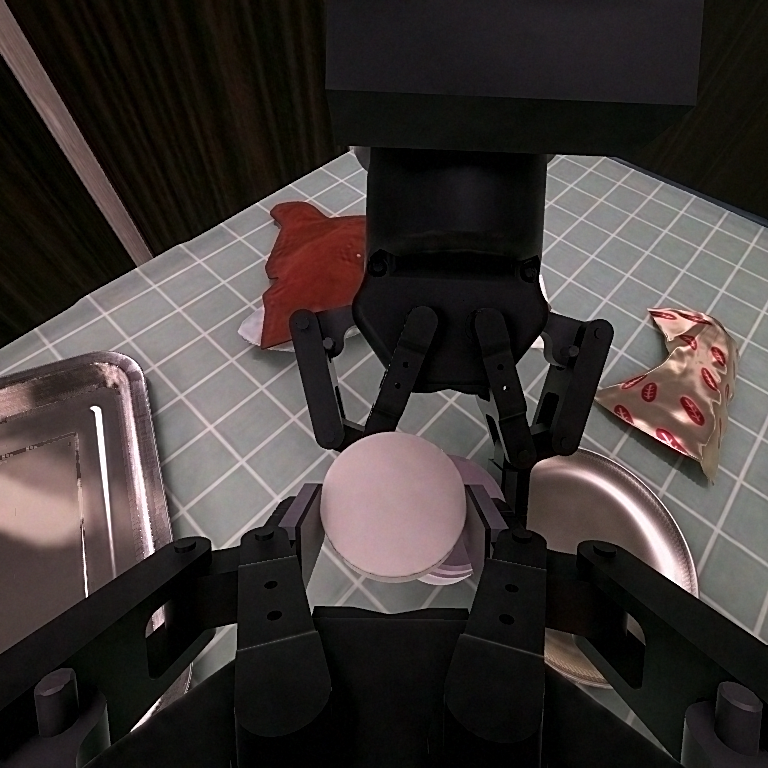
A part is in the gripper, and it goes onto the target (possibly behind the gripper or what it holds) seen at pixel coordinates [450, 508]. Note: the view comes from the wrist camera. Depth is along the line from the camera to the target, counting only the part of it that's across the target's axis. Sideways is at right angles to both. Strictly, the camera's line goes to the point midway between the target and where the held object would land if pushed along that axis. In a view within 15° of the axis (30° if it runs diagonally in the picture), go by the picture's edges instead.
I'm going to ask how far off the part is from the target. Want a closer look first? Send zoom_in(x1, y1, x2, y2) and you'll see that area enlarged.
zoom_in(190, 310, 620, 740)
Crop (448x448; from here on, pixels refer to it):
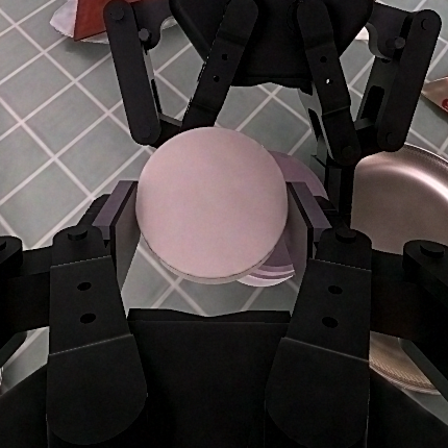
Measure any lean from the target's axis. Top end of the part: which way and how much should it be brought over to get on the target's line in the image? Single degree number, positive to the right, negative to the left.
5°
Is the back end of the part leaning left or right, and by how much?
Left, 5°
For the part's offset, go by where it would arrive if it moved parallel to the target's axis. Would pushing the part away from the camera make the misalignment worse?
No
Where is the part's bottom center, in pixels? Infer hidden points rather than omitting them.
(211, 204)
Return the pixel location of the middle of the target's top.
(271, 206)
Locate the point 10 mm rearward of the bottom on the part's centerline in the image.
(211, 195)
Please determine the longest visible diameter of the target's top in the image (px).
127 px
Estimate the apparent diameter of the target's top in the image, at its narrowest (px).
115 px
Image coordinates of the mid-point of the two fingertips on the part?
(211, 211)
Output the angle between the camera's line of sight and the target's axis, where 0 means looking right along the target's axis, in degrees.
18°
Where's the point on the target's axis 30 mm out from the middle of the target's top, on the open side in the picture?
(288, 182)
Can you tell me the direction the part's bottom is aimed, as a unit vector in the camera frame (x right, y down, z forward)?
[0.03, 0.57, 0.82]
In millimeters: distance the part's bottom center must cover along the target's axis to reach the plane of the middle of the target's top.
4.3 mm
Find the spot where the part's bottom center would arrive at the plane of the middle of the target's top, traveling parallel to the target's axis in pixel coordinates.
(211, 207)
